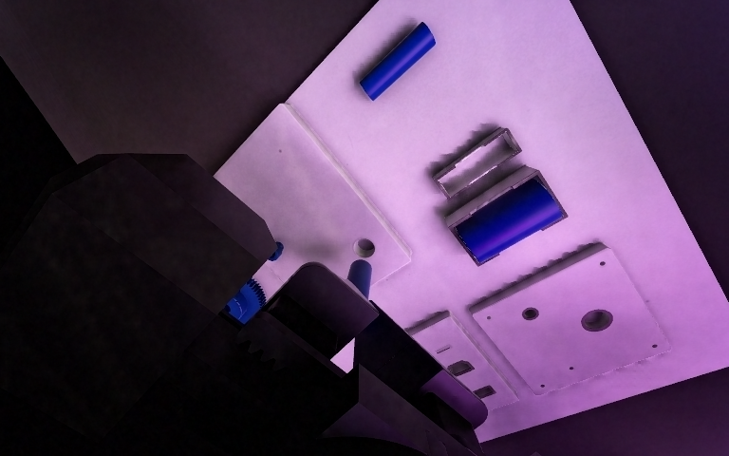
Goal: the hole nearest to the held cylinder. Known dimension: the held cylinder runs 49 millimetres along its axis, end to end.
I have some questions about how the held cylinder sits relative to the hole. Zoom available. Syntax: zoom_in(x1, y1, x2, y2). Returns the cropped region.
zoom_in(310, 220, 410, 320)
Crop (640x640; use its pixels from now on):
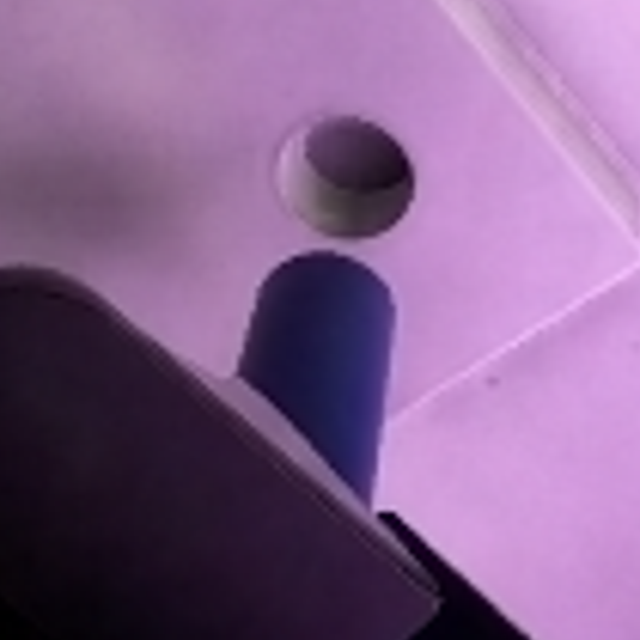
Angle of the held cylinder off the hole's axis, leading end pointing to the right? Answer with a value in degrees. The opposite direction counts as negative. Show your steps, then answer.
Leading end at (326,312)
20 mm back along its center line: (305,414)
If it were straight, that would be at (294,413)
The difference has a component of 10.9 px to the right
At about 10.0 px/mm, that's 10.9 / 10.0 = 1.1 mm
Its rear end leans asin(1.1 / 20) = 3° that way, so its leading end points to the left
So: -3
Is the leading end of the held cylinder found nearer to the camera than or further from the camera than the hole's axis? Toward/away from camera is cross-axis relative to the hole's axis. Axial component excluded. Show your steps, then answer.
Leading end at (326,312), hole at (345,180)
Gap along the axis ≈ 26.4 mm
Pushed straight in, it lands at (359,205)
Its miss has a component of 19.7 px further from the camera
Scale that way ≈ 7.13 px/mm
Offset = 19.7 / 7.13 = 2.8 mm
So: further
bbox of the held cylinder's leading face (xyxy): [255, 249, 397, 373]
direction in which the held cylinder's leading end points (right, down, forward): [0.09, -0.37, 0.92]
